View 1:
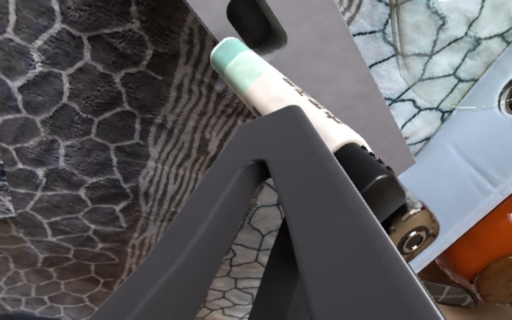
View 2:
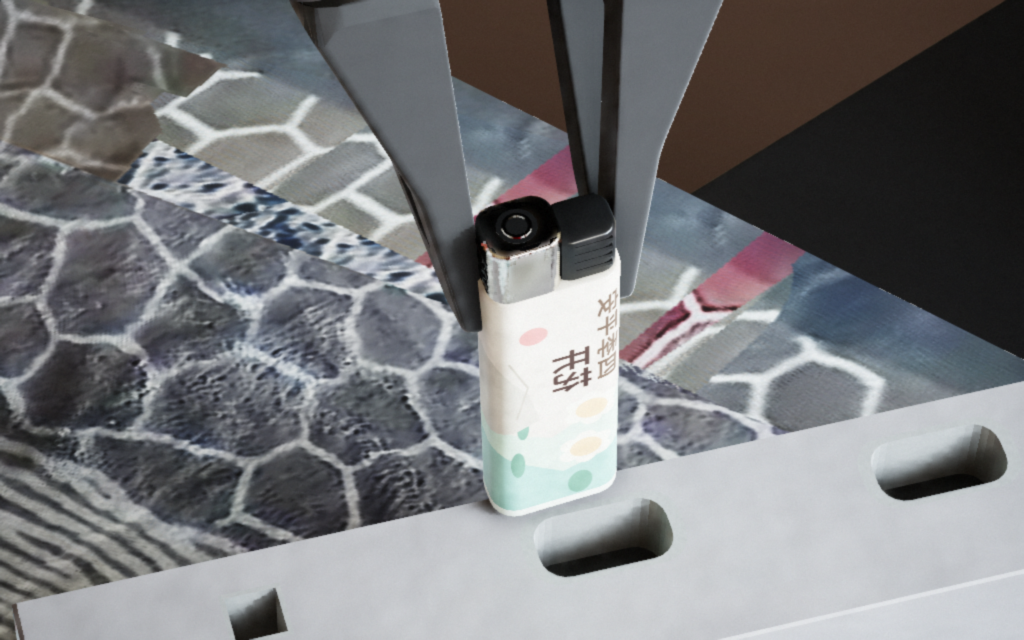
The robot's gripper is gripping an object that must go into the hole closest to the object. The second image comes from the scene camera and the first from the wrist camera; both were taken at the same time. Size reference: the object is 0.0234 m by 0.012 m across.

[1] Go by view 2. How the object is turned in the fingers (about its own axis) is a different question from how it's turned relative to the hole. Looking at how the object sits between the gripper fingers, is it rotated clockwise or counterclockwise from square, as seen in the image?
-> Counterclockwise

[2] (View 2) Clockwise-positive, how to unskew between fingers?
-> +3°

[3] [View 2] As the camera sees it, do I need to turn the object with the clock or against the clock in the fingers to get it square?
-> with

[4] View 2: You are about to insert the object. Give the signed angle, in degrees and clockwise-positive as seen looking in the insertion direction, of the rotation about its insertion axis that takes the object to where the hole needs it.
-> +3°

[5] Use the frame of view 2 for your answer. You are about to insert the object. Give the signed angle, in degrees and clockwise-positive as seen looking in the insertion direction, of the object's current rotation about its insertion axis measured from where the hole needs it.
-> -3°

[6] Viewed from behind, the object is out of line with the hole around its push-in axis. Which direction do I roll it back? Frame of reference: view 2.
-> Clockwise

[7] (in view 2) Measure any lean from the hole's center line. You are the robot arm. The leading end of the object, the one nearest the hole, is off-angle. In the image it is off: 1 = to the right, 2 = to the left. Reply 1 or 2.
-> 1

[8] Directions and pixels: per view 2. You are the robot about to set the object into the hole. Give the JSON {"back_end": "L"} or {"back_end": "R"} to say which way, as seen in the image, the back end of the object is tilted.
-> {"back_end": "L"}

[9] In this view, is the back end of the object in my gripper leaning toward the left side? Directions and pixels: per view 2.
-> Yes

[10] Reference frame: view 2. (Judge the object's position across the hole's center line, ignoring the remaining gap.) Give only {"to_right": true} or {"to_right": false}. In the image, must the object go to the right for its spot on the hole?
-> {"to_right": true}

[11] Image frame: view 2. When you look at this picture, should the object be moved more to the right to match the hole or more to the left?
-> right

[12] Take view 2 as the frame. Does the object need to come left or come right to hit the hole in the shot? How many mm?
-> Right, 10 mm

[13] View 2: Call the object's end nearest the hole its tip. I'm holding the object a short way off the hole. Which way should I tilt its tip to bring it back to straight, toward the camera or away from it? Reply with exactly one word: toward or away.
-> toward

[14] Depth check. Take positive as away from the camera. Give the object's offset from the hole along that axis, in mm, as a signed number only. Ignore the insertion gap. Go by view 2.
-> +10
